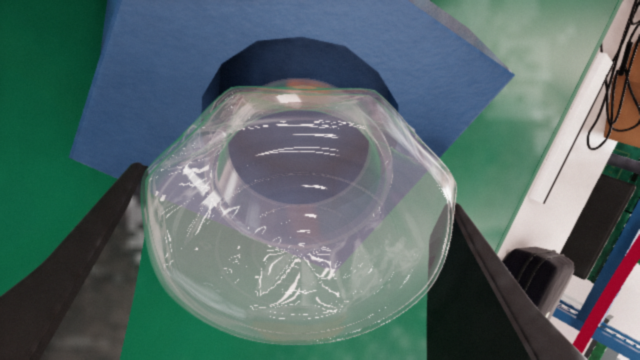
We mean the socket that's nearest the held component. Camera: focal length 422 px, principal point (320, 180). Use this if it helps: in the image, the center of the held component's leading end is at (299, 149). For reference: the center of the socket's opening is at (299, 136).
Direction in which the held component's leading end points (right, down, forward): [-0.05, -0.57, 0.82]
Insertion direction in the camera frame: [0.01, -0.57, 0.82]
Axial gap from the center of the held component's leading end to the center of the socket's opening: 7 mm
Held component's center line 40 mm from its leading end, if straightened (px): (289, 250)
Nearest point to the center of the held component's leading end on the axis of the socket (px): (298, 149)
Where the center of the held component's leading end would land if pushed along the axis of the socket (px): (300, 136)
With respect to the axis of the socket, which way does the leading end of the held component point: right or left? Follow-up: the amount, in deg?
Left, 3 deg
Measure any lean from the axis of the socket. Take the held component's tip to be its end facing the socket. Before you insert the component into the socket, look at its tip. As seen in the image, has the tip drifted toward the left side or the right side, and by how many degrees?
The left side, 3 degrees
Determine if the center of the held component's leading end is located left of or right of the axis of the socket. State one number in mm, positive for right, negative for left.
0
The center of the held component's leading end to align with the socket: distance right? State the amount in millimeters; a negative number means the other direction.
0
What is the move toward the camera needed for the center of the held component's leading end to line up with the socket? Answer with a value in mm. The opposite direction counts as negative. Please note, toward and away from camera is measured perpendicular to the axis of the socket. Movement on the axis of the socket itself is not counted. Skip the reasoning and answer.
0
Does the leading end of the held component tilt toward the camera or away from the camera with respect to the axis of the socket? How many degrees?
Away, 1 deg
